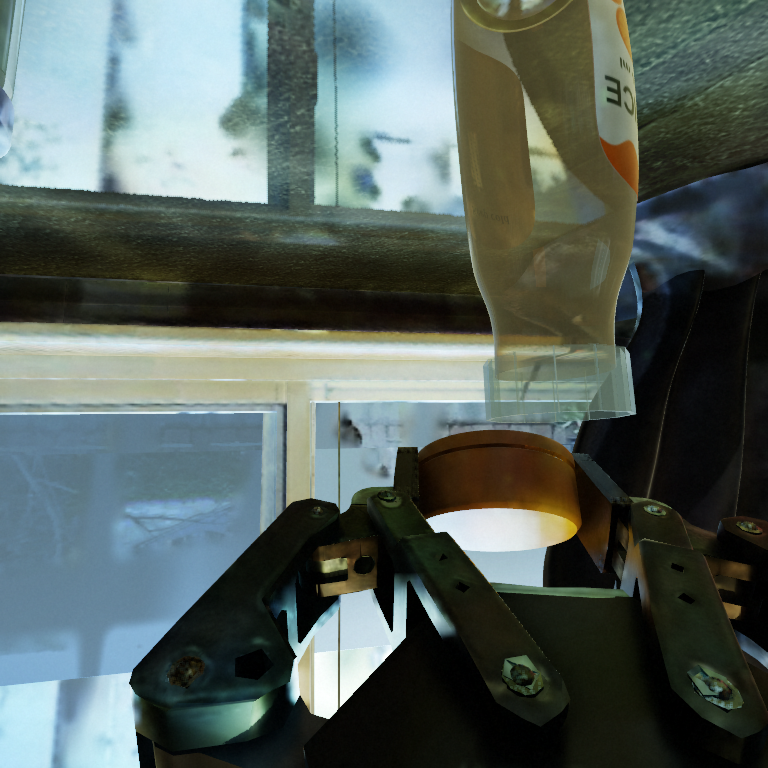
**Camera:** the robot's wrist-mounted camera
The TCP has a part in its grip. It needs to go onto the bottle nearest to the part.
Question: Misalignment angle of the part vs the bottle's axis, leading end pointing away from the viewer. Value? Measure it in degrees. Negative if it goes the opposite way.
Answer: 25

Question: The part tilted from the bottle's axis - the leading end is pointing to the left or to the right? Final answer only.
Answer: Left

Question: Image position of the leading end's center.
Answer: (490, 464)

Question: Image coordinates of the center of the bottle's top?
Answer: (557, 417)

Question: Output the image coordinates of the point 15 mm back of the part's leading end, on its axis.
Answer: (493, 506)

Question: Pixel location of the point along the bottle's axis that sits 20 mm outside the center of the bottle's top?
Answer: (562, 477)

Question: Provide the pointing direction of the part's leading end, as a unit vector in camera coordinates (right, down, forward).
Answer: [0.06, -0.83, 0.55]

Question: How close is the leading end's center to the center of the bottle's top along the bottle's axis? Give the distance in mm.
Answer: 15.3 mm

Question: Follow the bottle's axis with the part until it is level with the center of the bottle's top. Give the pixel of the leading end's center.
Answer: (487, 420)
